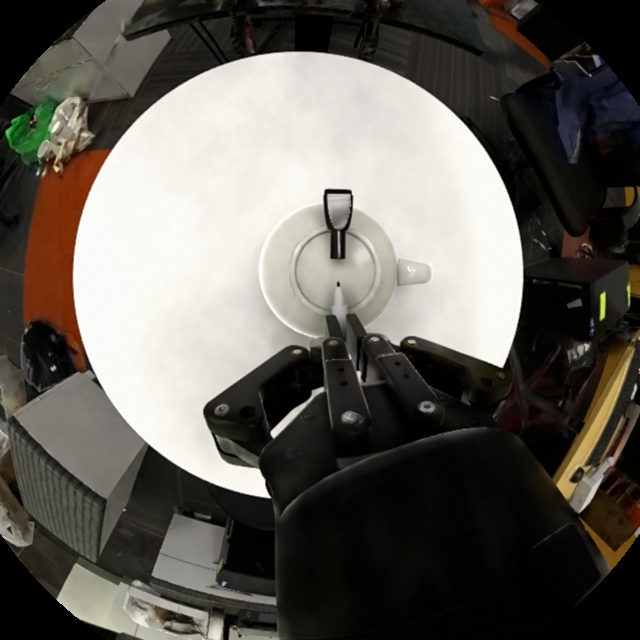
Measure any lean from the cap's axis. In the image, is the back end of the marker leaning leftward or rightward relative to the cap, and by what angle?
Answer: Rightward, 4°

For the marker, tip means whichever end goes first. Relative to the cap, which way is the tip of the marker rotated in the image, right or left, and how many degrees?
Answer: Left, 4 degrees
